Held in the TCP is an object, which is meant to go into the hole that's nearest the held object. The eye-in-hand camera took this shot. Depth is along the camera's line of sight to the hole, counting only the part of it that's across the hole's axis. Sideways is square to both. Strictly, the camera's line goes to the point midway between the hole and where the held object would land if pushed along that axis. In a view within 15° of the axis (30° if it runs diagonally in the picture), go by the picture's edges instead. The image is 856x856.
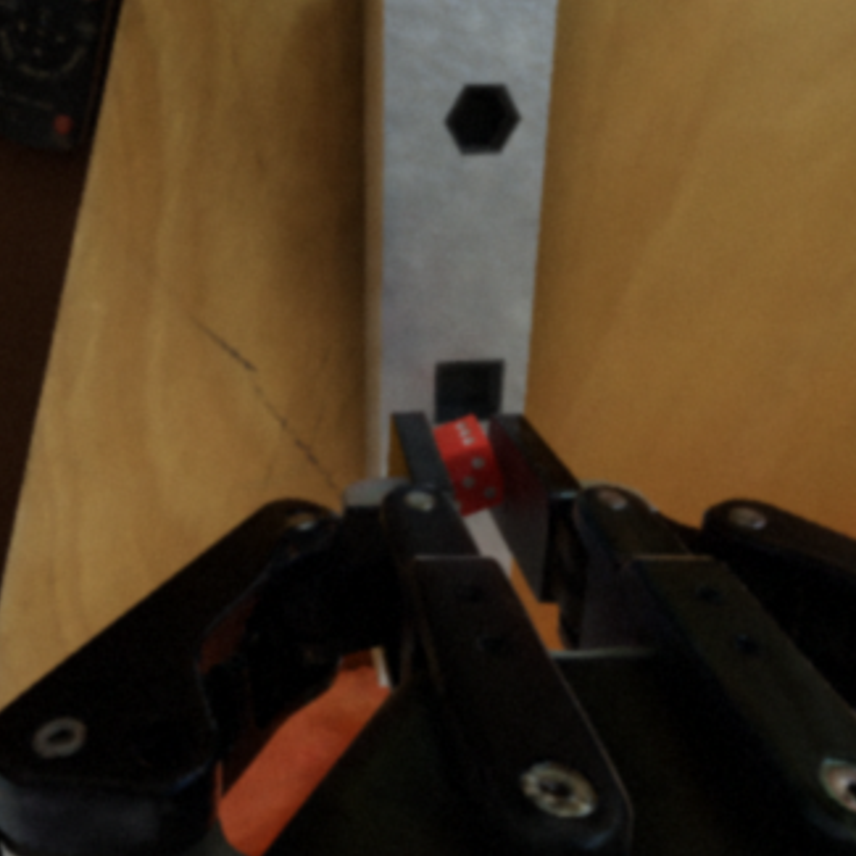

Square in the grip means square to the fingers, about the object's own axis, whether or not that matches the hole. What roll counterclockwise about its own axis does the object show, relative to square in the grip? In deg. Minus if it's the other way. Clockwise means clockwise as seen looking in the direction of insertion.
23
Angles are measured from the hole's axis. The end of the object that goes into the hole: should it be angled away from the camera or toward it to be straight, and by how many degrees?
Toward the camera, 5°
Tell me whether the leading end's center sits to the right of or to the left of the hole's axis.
left
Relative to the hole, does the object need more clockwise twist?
Yes.
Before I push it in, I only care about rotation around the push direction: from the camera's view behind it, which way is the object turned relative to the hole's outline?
Counterclockwise
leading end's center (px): [453, 452]
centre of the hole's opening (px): [468, 392]
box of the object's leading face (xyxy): [411, 412, 494, 490]
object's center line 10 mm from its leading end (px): [462, 474]
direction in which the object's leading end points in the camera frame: [0.00, -0.29, 0.96]
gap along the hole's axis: 20.2 mm
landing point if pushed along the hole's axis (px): [433, 409]
